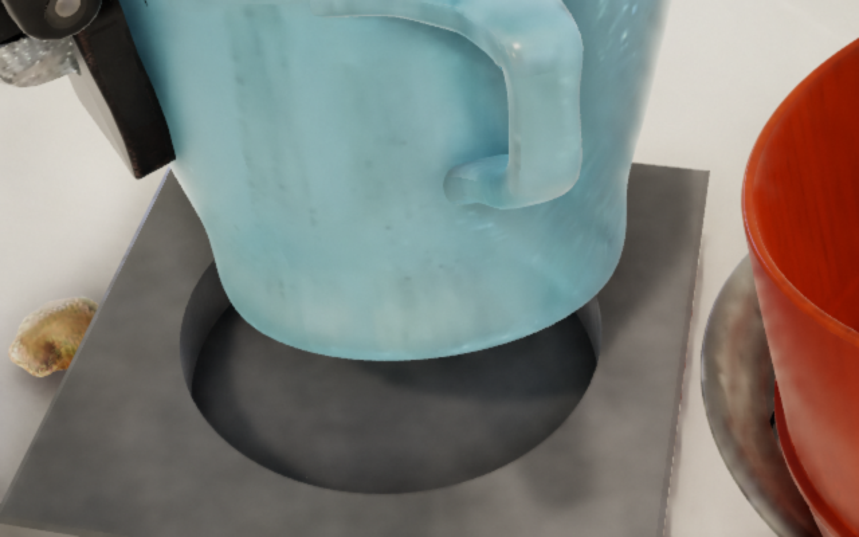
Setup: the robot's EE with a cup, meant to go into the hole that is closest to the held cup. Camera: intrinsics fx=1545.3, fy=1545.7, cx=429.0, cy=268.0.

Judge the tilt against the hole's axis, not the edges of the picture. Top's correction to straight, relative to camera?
17° toward the camera.
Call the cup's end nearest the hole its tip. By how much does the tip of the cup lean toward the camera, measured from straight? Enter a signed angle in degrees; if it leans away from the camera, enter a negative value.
17°
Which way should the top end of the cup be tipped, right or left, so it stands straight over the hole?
It should be tipped right.
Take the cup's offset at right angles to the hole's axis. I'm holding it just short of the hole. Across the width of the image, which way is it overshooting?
To the right.
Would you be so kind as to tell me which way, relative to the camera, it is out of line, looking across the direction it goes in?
Away from the camera
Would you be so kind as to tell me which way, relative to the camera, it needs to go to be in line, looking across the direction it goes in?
Toward the camera
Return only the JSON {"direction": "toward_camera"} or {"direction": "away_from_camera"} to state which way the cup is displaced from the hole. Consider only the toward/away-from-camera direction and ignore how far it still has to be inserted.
{"direction": "away_from_camera"}
